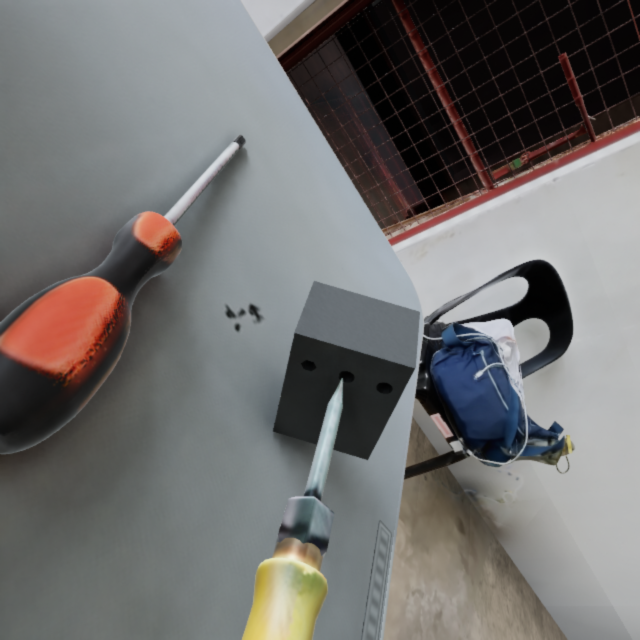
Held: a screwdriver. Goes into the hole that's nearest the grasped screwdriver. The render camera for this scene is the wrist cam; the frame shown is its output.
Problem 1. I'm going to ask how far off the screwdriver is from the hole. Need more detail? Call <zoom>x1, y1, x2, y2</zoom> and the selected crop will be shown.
<zoom>300, 350, 400, 450</zoom>
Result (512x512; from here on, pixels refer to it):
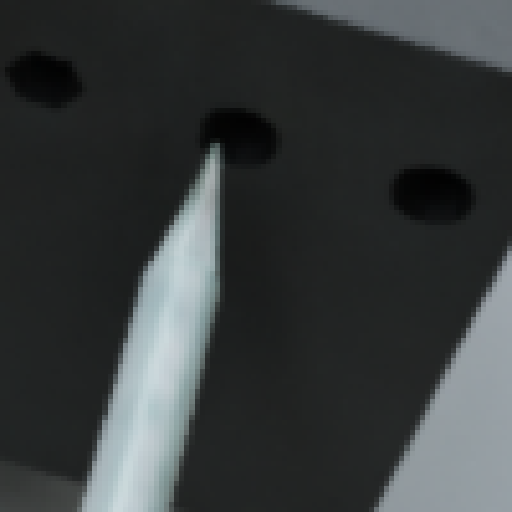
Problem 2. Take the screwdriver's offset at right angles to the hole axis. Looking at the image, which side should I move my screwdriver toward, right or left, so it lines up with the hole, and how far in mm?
Right, 1.6 mm
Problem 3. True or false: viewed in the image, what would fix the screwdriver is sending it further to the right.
True
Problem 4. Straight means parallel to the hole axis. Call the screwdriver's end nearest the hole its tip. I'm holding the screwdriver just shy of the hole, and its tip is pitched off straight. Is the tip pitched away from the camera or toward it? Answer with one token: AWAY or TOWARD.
AWAY
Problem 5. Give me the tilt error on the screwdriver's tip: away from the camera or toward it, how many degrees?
Away from the camera, 5°
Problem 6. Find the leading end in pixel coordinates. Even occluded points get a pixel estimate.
[210, 167]
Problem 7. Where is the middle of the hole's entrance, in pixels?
[238, 137]
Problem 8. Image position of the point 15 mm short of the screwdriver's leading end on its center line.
[176, 306]
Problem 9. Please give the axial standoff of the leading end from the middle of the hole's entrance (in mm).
3.4 mm
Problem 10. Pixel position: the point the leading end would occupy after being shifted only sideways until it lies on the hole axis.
[230, 169]
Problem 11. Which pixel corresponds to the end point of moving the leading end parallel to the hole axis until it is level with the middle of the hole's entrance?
[218, 135]
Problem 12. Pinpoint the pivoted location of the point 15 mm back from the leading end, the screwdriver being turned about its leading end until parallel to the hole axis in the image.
[174, 317]
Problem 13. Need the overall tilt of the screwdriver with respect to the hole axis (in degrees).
5 degrees
